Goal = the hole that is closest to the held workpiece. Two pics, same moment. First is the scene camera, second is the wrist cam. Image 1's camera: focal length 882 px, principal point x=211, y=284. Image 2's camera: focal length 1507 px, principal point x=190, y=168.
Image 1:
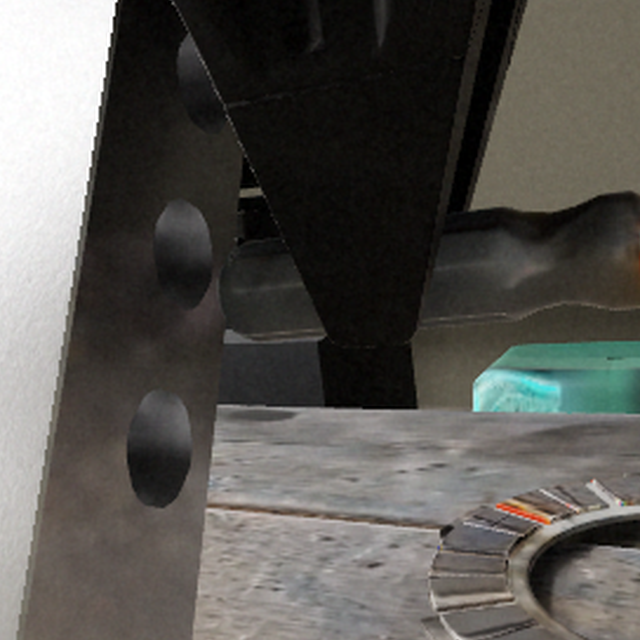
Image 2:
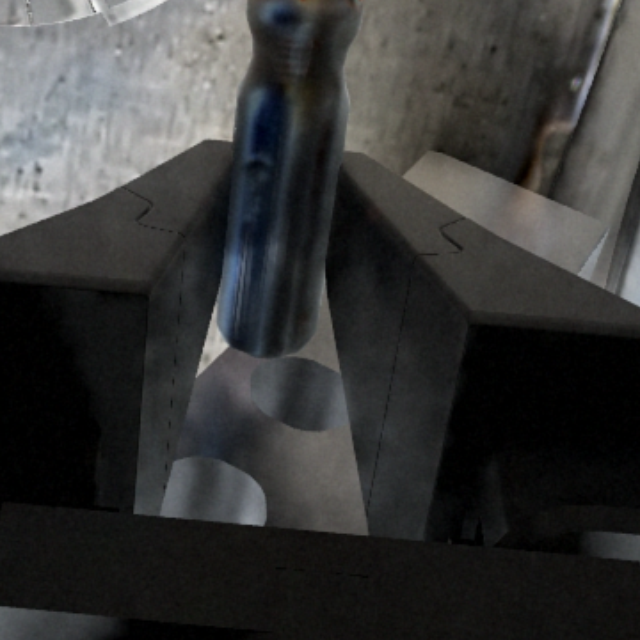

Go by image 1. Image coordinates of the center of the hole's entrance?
x=184, y=254
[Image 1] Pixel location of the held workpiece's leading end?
x=229, y=292
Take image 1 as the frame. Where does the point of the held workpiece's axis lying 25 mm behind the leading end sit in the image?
x=395, y=279
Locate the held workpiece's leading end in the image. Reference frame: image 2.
x=262, y=340
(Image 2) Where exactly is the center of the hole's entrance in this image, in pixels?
x=303, y=393
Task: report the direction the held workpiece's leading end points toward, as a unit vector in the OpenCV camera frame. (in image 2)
[-0.08, 0.85, 0.52]
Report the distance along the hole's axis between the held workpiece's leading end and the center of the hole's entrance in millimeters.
2.7 mm
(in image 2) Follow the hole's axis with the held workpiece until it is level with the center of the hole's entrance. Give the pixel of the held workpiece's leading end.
x=259, y=354
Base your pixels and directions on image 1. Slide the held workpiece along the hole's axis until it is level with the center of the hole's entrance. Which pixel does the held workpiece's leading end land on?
x=213, y=293
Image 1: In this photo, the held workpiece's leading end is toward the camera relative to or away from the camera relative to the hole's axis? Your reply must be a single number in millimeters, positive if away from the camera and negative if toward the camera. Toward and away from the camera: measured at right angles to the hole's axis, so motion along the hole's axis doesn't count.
+7.2
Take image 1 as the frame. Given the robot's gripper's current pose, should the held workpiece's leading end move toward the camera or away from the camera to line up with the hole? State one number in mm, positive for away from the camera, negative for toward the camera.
-7.2
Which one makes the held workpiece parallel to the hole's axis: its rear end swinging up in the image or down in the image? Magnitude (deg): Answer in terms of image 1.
1 deg down
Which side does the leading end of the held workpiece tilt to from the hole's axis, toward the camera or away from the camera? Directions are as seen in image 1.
Toward
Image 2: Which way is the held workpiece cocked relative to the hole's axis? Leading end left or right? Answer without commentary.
Right
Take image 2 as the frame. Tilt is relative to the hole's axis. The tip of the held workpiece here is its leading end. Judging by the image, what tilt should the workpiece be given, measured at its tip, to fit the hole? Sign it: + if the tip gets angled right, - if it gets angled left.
-6°
